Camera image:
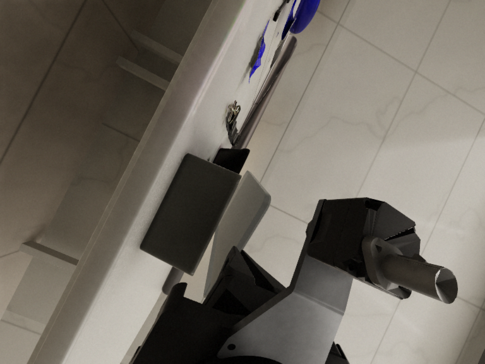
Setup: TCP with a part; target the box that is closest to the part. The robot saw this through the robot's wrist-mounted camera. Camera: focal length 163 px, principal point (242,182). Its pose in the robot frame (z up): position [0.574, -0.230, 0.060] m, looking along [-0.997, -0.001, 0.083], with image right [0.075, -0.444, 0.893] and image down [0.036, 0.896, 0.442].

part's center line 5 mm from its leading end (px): (234,216)
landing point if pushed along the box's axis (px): (222,210)
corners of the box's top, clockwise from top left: (236,175), (242,175), (190,281), (210,227)
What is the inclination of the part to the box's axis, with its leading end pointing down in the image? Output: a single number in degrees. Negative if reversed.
-1
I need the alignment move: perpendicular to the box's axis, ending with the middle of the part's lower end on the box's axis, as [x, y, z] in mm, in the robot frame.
[-21.2, 5.7, 0.0]
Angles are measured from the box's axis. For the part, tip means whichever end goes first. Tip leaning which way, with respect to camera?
Toward the camera.
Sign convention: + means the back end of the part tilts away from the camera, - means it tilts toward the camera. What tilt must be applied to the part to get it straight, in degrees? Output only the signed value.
-5
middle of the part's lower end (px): (231,214)
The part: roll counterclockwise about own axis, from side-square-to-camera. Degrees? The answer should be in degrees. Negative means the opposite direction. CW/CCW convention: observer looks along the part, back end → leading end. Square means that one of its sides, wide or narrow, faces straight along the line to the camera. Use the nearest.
20
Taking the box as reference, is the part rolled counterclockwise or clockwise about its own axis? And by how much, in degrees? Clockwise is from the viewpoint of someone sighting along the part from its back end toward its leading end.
counterclockwise, 9°
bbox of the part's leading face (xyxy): [201, 169, 267, 304]
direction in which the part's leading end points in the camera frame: [-0.87, -0.47, -0.16]
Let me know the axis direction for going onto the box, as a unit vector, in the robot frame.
[0.00, 0.00, -1.00]
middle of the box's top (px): (221,210)
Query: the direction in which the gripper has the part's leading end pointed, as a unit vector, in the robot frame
[0.08, -0.04, -1.00]
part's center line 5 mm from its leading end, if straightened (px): (234,215)
